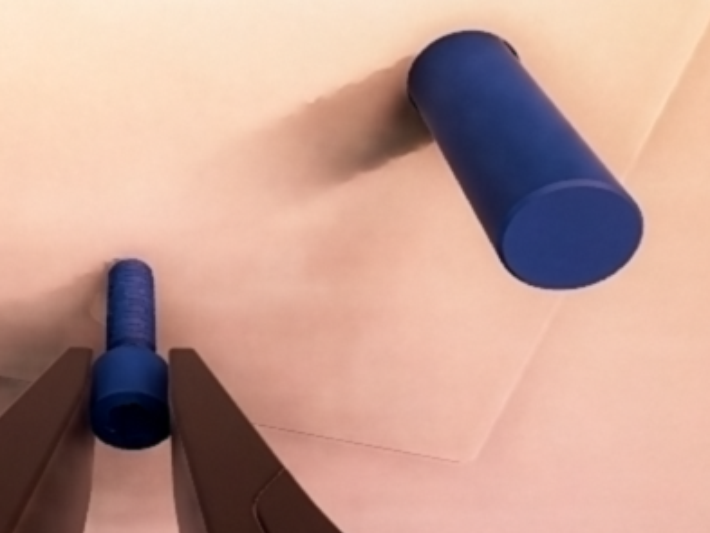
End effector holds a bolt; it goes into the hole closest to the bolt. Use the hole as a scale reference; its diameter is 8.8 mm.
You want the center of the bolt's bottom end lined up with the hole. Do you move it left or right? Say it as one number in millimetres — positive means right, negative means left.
-2.6

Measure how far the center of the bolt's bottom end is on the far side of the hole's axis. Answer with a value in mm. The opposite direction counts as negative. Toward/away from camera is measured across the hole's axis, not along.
-8.7

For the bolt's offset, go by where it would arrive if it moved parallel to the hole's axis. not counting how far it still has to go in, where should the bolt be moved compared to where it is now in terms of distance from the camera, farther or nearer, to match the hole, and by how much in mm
farther, 8.7 mm

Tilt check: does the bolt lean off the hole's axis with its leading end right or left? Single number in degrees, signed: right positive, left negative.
-1
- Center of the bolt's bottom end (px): (131, 276)
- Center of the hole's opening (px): (115, 307)
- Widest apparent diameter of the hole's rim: 49 px
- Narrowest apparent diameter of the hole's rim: 37 px
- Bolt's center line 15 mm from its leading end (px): (131, 346)
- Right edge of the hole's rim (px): (140, 309)
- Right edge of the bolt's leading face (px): (154, 277)
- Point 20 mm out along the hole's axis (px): (110, 403)
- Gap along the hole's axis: 1.3 mm
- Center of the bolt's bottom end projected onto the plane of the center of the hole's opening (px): (131, 271)
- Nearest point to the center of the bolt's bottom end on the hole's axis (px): (115, 313)
